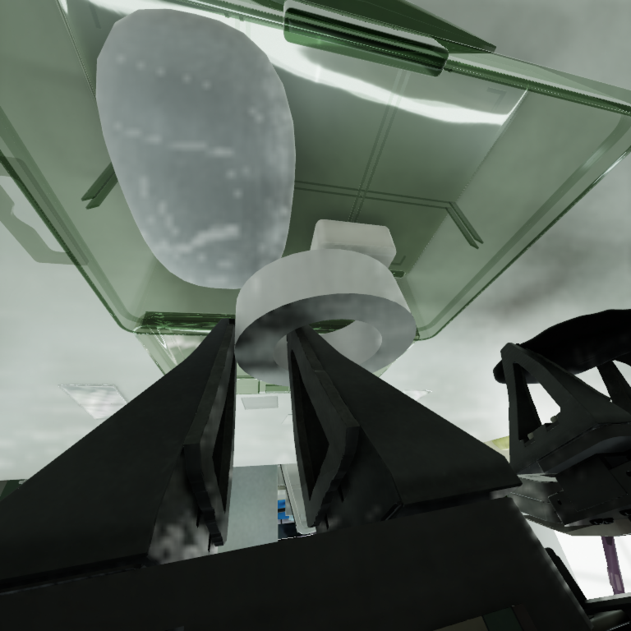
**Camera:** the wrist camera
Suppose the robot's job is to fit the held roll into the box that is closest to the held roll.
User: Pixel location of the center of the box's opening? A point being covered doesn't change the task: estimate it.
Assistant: (314, 258)
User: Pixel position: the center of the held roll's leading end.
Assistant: (319, 308)
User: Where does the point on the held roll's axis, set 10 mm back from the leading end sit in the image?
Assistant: (323, 327)
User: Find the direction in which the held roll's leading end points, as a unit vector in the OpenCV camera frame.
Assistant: [-0.15, -0.77, 0.62]
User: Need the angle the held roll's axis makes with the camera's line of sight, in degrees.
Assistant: 51°
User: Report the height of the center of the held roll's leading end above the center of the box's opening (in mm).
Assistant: 5 mm
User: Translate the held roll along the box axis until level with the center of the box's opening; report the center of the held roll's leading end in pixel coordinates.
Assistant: (318, 299)
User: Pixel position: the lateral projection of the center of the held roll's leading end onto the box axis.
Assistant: (315, 268)
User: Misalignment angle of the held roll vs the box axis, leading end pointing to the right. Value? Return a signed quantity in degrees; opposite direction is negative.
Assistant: -4
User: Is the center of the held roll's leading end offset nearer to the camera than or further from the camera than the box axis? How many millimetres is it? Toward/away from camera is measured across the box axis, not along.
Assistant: further, 24 mm
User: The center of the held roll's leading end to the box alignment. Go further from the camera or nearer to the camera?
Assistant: nearer
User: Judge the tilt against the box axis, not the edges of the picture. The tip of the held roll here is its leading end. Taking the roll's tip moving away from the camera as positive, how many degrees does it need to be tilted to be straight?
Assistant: -4°
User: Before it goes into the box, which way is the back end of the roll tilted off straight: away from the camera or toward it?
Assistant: The back end is tilted 4° toward the camera.
